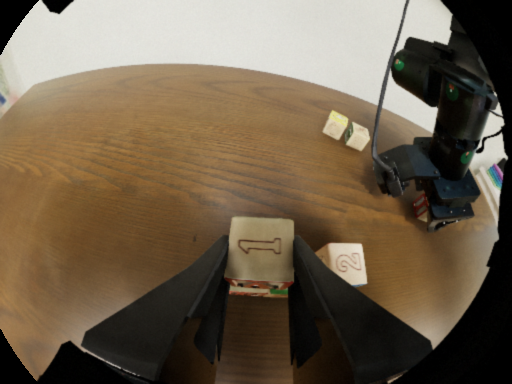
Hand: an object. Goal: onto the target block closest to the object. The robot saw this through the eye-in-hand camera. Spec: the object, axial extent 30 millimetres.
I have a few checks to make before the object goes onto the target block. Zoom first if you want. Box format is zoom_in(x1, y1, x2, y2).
zoom_in(200, 230, 300, 330)
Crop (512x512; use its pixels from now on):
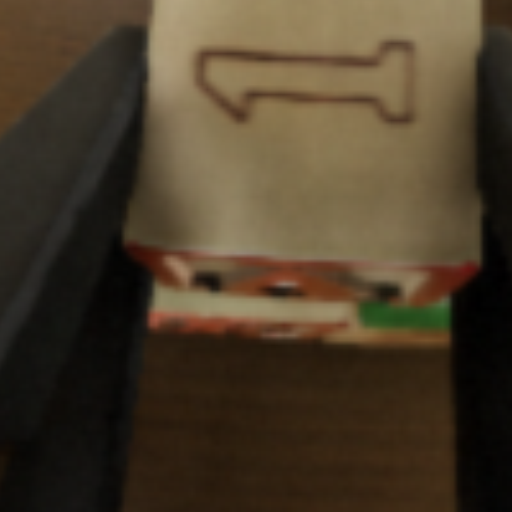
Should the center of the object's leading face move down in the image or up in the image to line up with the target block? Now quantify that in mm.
up, 0.3 mm
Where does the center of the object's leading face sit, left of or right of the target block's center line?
right
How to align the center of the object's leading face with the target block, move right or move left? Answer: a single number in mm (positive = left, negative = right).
2.3
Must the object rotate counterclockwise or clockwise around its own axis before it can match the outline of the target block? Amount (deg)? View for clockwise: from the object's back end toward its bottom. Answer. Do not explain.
counterclockwise, 2°
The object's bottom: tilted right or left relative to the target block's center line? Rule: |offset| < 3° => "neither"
right
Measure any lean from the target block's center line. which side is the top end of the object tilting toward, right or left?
left
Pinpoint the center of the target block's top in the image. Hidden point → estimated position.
(251, 215)
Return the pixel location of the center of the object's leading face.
(307, 170)
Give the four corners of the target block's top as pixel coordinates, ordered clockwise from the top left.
(156, 102), (355, 120), (351, 326), (138, 312)
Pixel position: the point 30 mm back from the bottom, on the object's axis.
(313, 90)
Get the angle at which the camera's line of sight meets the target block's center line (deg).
13°
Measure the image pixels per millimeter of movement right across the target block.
7.1
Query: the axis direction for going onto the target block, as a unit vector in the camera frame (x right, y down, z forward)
[-0.16, 0.55, 0.82]
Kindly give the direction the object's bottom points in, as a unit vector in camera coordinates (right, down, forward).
[0.00, 0.55, 0.83]
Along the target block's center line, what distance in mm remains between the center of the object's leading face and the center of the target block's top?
Unclear from nearly end-on: probably 20 to 36 mm. A look from the side would help.
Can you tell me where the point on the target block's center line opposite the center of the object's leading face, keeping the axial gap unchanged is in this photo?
(287, 166)
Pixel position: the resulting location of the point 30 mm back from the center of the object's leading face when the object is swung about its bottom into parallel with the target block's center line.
(371, 91)
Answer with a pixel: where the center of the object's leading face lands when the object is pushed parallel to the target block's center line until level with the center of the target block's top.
(267, 218)
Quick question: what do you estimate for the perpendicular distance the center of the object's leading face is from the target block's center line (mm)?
2.3 mm
